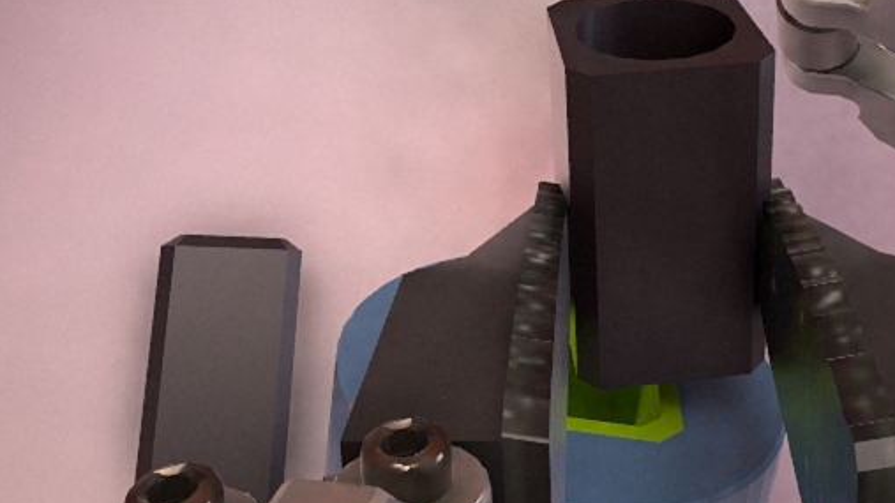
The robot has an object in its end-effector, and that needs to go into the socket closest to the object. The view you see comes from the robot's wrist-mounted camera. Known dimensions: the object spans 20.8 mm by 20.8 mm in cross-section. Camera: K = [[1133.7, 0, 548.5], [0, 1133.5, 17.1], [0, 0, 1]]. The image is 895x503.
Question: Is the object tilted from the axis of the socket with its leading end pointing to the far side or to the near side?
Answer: far side
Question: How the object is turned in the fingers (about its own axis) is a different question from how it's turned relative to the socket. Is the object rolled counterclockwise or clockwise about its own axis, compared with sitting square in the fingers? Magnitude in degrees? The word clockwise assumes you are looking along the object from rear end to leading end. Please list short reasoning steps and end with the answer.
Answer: Across its leading end, its midline runs from [573, 345] to [740, 327]
Square in the fingers, that would run from [572, 337] to [742, 335]
So it's rolled about 8° counterclockwise
Final answer: counterclockwise, 8°
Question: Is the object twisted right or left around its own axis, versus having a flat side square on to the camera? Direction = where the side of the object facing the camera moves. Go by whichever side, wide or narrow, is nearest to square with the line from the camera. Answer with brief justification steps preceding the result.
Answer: Across its leading end, its midline runs from [573, 345] to [740, 327]
Square to the camera, that would run from [572, 334] to [742, 337]
So it's rolled about 11° right
Final answer: right
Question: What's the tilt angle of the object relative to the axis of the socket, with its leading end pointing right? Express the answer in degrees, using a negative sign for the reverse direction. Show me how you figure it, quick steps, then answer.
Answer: Leading end at [657, 336]
30 mm back along its center line: [655, 104]
If it were straight, that would be at [701, 94]
The difference has a component of 45.1 px left
At about 9.34 px/mm, that's 45.1 / 9.34 = 4.8 mm
Its rear end leans asin(4.8 / 30) = 9° that way, so its leading end points right
Final answer: 9
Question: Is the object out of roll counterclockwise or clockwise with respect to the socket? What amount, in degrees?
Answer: counterclockwise, 8°
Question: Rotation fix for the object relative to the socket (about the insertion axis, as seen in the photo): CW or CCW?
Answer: CW
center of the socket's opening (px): [563, 359]
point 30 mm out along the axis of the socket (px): [601, 123]
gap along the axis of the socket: 5.4 mm
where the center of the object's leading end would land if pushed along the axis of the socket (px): [649, 376]
